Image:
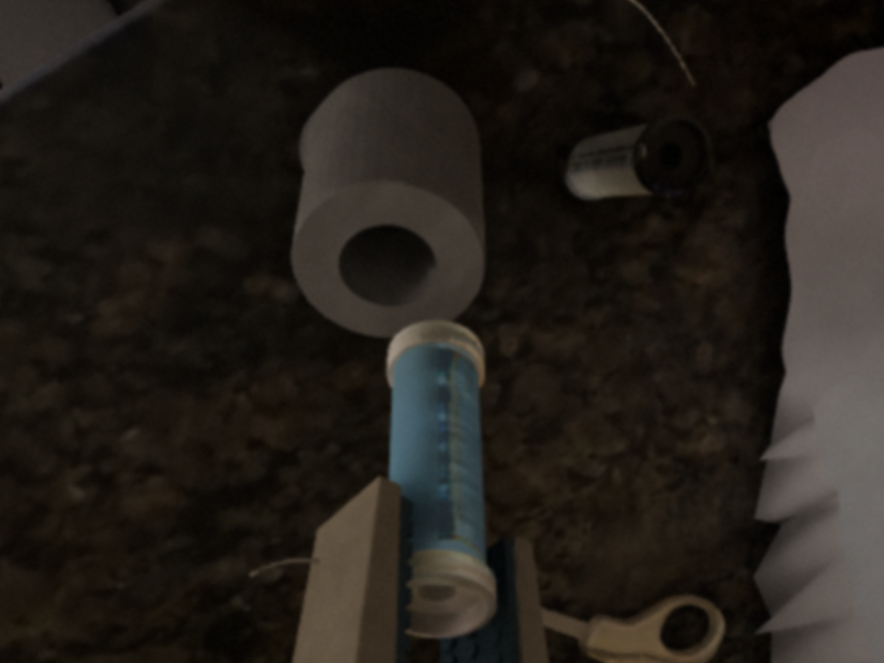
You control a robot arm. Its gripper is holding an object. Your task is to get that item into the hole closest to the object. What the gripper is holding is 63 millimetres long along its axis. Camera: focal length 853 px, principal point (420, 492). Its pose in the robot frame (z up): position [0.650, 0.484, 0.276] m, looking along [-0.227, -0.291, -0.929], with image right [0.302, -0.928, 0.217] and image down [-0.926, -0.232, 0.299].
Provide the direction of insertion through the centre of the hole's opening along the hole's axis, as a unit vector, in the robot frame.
[0.61, 0.00, -0.79]
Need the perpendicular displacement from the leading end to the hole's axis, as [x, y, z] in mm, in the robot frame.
[-4.6, 9.7, -3.6]
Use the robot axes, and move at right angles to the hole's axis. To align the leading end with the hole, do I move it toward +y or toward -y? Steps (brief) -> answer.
Move to the right ≈ -11.1 mm, along [0.27, -0.94, 0.21]
Move further from the camera ≈ 2.2 mm, along [-0.74, -0.34, -0.58]
y: -11.1 × -0.94 + 2.2 × -0.34 = 9.7 mm
So: +y
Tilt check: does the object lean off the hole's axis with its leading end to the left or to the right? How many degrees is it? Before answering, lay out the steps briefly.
Leading end at (436, 355)
50 mm back along its center line: (436, 556)
If it were straight, that would be at (435, 557)
The difference has a component of 1.2 px to the right
At about 5.71 px/mm, that's 1.2 / 5.71 = 0.2 mm
Its tail end leans asin(0.2 / 50) = 0° that way
So: 0 deg
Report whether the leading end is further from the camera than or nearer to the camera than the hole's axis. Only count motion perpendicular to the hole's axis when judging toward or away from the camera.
Nearer
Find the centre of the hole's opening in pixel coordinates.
(388, 267)
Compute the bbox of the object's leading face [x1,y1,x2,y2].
[387, 318, 483, 389]
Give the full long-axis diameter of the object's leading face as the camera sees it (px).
96
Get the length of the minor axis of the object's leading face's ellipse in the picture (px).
71
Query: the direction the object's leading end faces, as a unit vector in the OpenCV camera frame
[0.01, -0.80, 0.60]
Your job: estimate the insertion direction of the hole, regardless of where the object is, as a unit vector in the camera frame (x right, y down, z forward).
[0.01, -0.80, 0.60]
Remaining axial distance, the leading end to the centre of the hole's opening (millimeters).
30.8 mm
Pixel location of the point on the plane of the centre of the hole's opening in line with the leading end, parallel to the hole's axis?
(436, 261)
